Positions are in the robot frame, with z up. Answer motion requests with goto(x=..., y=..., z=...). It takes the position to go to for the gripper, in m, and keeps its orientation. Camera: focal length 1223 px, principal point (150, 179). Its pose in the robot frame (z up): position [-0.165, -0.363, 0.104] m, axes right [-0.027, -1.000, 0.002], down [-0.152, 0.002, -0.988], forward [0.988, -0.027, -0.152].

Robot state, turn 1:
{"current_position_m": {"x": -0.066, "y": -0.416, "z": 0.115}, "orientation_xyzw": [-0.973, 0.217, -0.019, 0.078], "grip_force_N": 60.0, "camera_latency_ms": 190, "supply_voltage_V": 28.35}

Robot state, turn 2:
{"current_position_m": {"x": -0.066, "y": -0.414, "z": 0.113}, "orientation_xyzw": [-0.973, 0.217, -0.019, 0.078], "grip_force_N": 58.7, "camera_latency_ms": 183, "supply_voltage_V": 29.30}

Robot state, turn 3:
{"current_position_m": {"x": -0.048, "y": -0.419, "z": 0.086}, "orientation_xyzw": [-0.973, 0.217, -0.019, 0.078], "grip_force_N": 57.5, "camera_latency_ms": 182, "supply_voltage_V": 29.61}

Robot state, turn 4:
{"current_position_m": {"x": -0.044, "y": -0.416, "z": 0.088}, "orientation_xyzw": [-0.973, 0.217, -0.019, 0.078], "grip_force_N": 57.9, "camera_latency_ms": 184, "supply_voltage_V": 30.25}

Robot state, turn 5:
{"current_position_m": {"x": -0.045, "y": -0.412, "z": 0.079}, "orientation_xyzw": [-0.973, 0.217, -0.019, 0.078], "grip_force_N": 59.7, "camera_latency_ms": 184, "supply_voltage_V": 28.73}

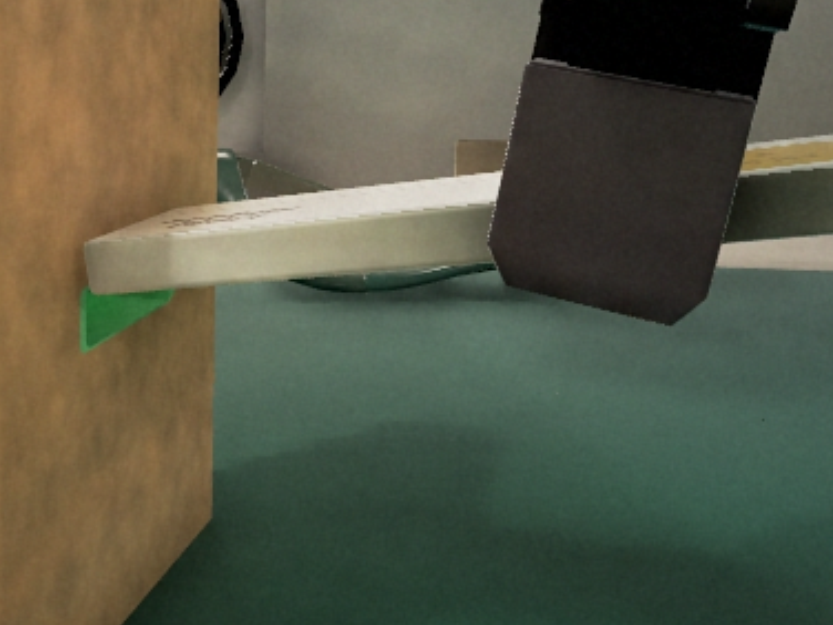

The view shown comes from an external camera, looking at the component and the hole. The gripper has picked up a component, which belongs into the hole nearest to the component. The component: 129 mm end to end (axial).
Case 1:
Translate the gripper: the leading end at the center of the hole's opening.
goto(x=-0.039, y=-0.412, z=0.072)
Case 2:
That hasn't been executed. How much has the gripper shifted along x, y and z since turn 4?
{"x": -0.001, "y": 0.004, "z": -0.009}
